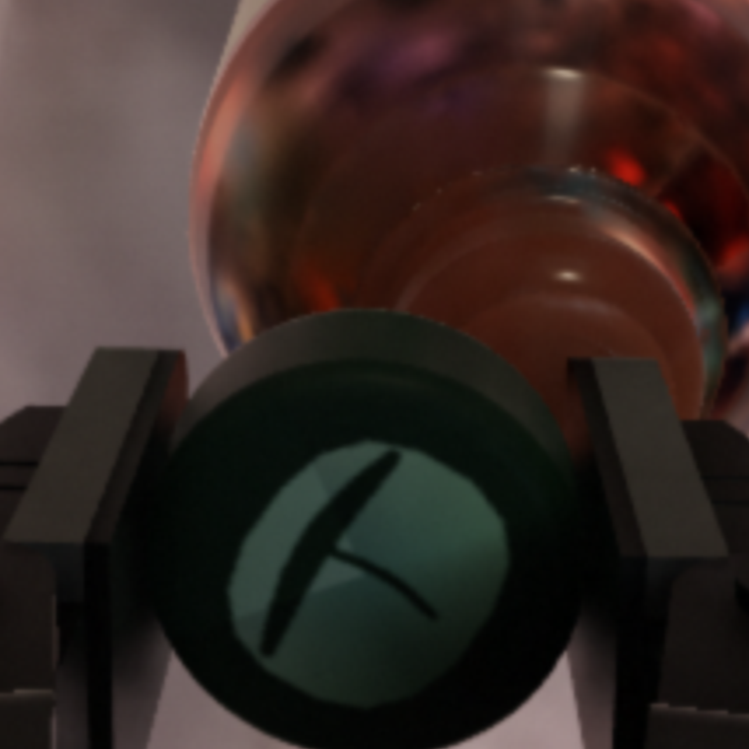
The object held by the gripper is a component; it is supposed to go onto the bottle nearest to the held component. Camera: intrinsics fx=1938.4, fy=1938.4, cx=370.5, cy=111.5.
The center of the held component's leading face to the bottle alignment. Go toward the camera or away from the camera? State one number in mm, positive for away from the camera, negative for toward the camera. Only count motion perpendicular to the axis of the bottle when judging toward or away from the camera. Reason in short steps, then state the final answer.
Leading end at [373, 489], bottle at [550, 413]
Gap along the axis ≈ 7.2 mm
Pushed straight on, it lands at [374, 448]
Its miss has a component of 21.2 px away from the camera
Scale that way ≈ 11.61 px/mm
Offset = 21.2 / 11.61 = 1.8 mm
So: -1.8
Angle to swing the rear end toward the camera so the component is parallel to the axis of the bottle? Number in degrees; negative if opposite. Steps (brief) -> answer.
Leading end at [373, 489]
10 mm back along its center line: [371, 544]
If it were straight, that would be at [371, 552]
The difference has a component of 7.9 px toward the camera
At about 12.77 px/mm, that's 7.9 / 12.77 = 0.6 mm
Its rear end leans asin(0.6 / 10) = 3° that way, so its leading end points away from the camera
So: -3
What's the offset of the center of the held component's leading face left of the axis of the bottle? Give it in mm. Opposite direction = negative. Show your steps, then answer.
Leading end at [373, 489], bottle at [550, 413]
Gap along the axis ≈ 7.2 mm
Pushed straight on, it lands at [374, 448]
Its miss has a component of 178.6 px left
Scale that way ≈ 12.61 px/mm
Offset = 178.6 / 12.61 = 14.2 mm
So: 14.2
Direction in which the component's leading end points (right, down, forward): [0.01, -0.20, 0.98]
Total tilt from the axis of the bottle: 4 degrees
